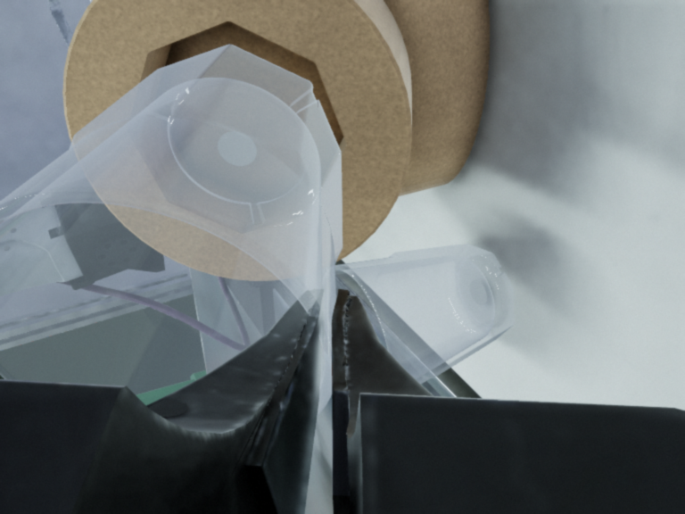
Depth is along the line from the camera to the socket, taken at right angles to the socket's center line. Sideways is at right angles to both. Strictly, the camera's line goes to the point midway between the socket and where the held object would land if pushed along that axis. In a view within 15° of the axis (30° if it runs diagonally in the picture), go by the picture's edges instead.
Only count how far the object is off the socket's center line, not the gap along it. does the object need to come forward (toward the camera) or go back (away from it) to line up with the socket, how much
back, 3.3 mm
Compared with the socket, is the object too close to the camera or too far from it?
Too close
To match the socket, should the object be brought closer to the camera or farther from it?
Farther
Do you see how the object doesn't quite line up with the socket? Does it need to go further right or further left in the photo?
It needs to go further left.
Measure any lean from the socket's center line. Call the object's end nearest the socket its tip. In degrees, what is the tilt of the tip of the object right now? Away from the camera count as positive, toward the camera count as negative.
-8°
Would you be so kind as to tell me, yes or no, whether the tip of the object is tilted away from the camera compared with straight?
No
